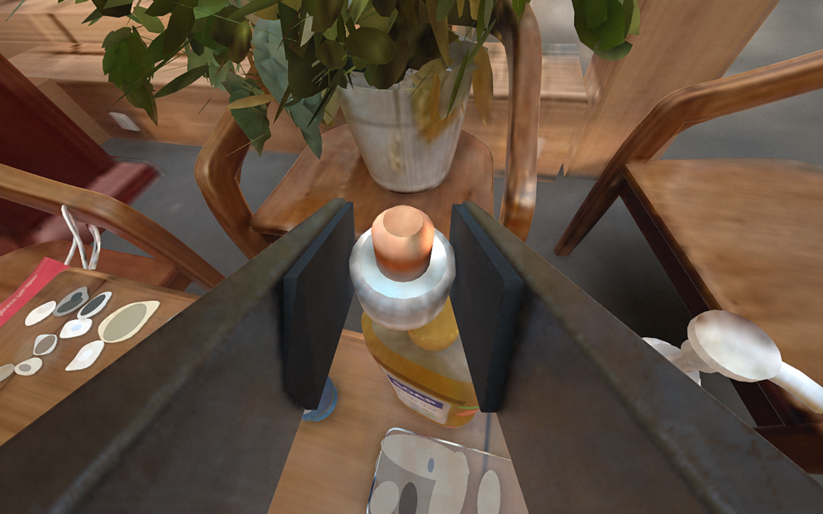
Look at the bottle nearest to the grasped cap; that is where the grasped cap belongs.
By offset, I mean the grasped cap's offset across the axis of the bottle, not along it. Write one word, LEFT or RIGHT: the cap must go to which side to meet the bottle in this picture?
RIGHT

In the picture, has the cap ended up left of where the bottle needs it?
Yes

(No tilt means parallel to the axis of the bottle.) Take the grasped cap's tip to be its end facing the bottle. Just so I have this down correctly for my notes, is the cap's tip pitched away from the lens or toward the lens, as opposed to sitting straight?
Away

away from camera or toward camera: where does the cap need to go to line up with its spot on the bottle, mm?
away from camera, 2 mm

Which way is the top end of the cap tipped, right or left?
It's tipped right.

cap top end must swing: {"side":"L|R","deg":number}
{"side":"L","deg":4.8}
